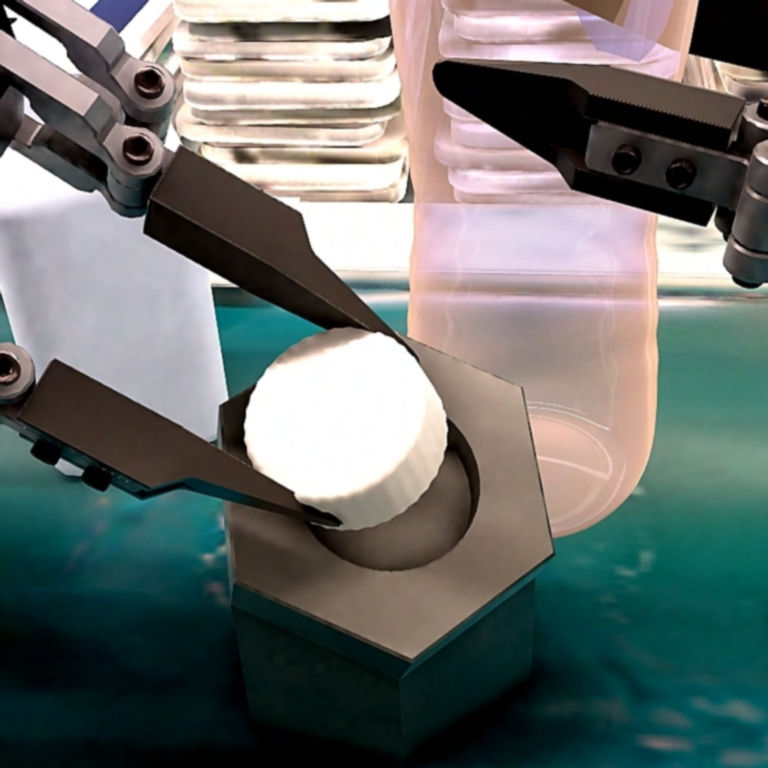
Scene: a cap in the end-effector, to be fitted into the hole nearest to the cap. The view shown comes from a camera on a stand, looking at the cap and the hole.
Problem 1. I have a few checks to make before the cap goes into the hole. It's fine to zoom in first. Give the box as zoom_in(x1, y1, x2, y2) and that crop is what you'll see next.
zoom_in(180, 270, 600, 690)
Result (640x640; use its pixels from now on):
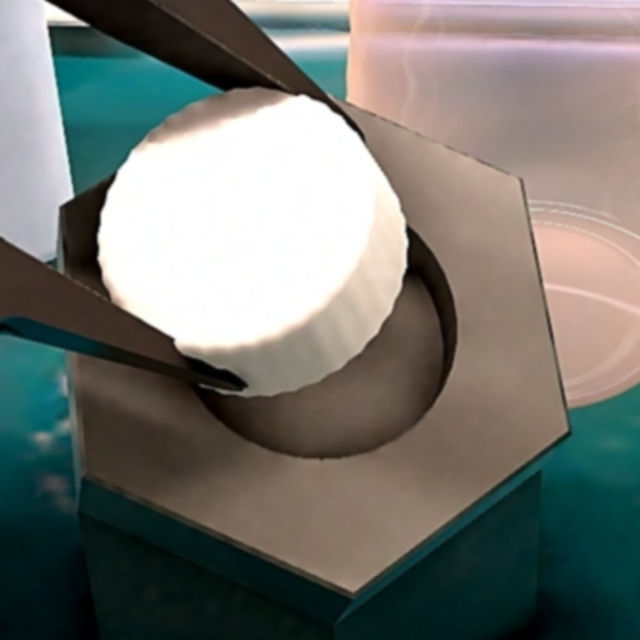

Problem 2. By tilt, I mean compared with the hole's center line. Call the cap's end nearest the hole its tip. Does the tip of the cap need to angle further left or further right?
Further left

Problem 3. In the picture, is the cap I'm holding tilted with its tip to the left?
No

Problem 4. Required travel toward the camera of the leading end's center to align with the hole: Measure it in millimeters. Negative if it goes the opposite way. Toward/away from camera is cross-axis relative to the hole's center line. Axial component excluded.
+0.7

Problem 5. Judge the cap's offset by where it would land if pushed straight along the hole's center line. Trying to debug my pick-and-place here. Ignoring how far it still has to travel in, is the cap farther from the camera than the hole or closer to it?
Farther

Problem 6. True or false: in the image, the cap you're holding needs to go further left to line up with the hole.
False

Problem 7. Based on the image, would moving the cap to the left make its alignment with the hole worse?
Yes

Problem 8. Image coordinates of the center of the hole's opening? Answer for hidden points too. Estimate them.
(315, 318)

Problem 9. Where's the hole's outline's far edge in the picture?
(360, 195)

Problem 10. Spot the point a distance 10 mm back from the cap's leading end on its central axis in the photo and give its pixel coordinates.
(245, 231)

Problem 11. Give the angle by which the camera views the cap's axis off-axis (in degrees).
31.8°

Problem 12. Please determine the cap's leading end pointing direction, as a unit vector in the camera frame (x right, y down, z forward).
[0.32, 0.45, 0.84]

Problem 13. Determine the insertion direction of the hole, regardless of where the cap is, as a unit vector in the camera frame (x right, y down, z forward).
[-0.15, 0.42, 0.89]

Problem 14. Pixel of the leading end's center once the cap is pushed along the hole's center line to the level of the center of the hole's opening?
(262, 292)
